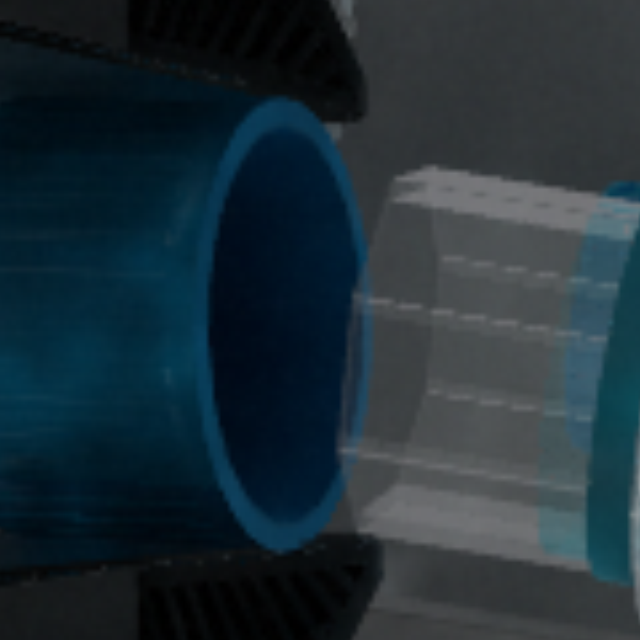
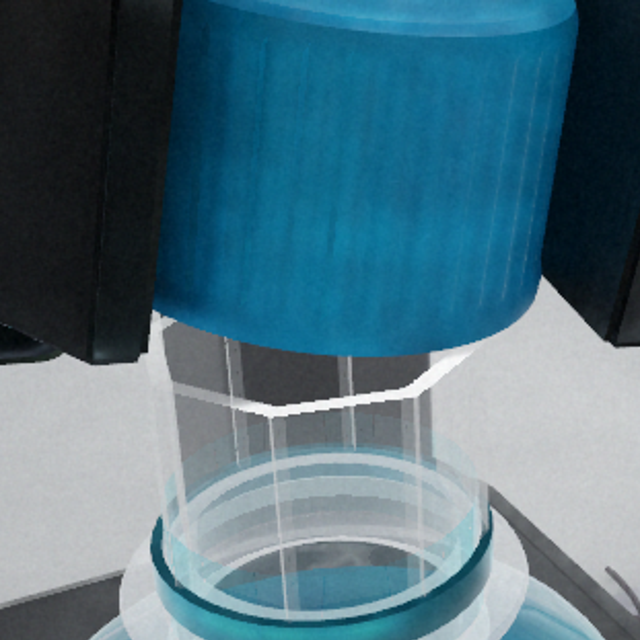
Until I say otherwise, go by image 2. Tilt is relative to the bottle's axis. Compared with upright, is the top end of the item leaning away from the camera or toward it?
toward

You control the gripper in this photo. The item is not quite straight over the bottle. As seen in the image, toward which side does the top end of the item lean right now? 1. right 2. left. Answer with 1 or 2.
1

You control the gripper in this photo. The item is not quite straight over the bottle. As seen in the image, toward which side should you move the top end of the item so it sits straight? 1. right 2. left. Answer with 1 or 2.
2

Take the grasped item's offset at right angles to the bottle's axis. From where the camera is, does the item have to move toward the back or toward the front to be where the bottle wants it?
back

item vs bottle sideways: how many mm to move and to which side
0.9 mm, left
